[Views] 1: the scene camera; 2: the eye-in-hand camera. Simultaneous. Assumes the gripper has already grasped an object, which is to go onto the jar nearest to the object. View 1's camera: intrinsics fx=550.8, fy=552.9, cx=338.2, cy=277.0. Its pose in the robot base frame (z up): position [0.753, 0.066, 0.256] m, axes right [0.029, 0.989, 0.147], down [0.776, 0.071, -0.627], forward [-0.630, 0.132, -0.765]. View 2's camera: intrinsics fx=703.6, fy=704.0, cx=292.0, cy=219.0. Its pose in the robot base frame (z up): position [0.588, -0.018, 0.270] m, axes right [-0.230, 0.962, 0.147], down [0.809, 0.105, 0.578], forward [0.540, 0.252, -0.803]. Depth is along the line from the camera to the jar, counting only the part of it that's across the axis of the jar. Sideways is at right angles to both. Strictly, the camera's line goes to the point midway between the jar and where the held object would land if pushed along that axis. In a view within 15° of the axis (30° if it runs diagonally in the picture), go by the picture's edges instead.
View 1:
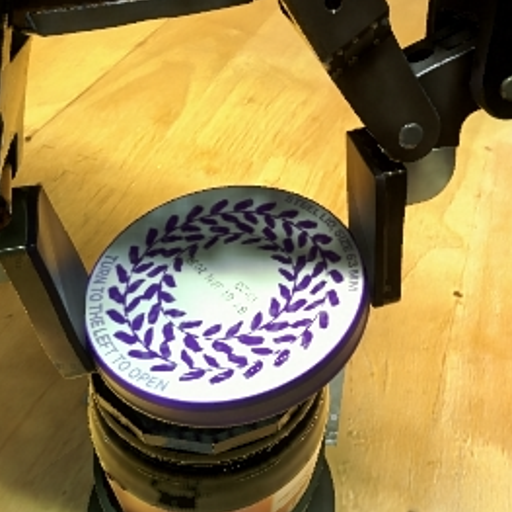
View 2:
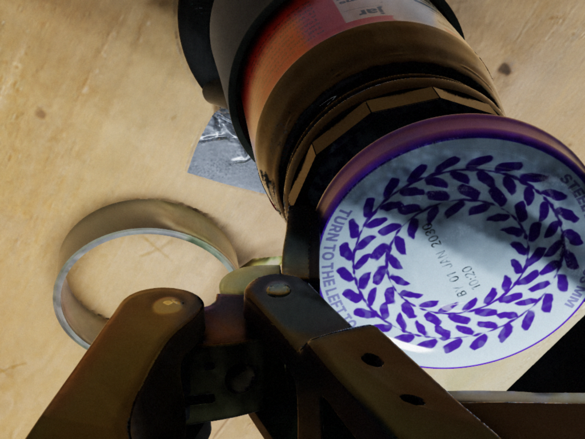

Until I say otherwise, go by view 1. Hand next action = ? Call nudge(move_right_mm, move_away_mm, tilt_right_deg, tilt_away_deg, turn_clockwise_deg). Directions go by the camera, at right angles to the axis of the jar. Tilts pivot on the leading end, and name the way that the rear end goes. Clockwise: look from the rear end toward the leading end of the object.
nudge(-5.4, 0.0, 9, -2, 0)
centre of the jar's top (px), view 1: x=210, y=331
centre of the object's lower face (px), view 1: x=232, y=298
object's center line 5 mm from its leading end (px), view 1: x=228, y=284
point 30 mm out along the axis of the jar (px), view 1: x=206, y=253
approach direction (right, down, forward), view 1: [-0.15, 0.63, 0.76]
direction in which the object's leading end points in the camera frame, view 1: [0.02, 0.64, 0.77]
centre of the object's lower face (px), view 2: x=452, y=244
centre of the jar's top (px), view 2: x=412, y=210
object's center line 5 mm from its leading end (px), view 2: x=456, y=257
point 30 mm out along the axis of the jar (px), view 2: x=453, y=290
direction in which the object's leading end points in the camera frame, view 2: [0.01, -0.54, 0.84]
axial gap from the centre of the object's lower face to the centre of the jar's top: 14 mm
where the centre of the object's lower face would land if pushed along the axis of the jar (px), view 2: x=433, y=210
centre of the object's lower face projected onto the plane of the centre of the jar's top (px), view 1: x=232, y=330
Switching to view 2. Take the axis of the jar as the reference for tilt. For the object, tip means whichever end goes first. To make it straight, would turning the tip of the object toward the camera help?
Yes
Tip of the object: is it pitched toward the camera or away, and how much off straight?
Away, 7°
